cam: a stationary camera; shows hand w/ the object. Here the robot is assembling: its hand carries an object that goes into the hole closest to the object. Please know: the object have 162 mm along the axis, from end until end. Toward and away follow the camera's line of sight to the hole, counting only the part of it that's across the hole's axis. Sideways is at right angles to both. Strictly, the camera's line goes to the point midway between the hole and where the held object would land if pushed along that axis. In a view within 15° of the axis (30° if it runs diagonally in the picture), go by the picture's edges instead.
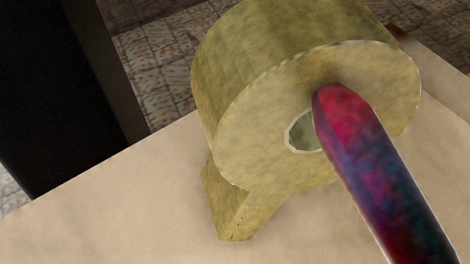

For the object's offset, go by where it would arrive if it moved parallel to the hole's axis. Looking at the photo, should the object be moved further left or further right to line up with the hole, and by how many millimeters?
Further left, 6.7 mm
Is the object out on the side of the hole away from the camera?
No
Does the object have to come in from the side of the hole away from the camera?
No
